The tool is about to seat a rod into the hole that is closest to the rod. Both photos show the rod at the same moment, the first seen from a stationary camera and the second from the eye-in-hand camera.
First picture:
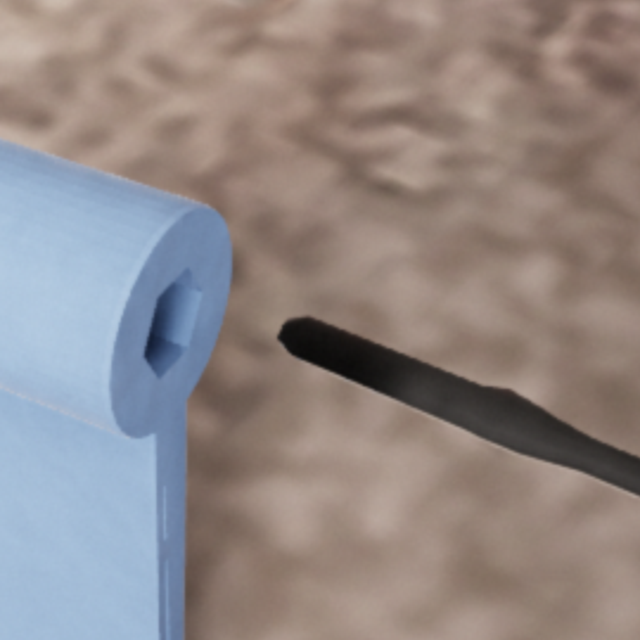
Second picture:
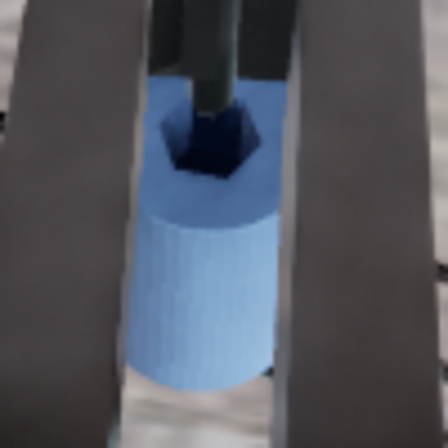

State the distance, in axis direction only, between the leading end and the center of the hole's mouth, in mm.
10.3
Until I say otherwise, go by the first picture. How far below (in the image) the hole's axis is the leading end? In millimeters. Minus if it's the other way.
-2.5
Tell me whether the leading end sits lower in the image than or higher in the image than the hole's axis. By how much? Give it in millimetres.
2.5 mm higher
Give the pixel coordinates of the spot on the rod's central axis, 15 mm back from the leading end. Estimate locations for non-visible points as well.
[460, 403]
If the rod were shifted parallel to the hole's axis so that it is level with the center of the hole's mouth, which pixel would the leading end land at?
[171, 290]
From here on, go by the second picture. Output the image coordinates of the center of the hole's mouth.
[209, 134]
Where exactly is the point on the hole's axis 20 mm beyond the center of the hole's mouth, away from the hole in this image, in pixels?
[218, 15]
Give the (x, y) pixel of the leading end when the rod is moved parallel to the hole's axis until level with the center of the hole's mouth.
[204, 167]
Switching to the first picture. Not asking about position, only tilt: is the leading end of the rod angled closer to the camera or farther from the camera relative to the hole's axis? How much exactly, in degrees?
3.8° closer
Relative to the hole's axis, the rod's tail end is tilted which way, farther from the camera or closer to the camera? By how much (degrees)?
3.8° farther
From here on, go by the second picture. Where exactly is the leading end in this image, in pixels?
[209, 108]
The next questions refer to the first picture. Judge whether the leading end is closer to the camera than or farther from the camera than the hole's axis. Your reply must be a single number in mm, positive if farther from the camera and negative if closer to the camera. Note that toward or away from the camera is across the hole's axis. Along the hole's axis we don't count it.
-2.5
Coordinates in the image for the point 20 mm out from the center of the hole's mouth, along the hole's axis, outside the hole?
[395, 403]
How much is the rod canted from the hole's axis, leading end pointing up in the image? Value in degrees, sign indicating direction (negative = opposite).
3.3
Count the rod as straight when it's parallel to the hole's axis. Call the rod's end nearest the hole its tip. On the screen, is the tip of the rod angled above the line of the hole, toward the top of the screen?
Yes
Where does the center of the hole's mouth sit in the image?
[173, 323]
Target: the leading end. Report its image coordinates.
[284, 330]
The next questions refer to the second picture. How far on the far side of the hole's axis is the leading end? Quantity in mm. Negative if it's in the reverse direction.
-3.6
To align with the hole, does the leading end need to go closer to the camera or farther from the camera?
Farther
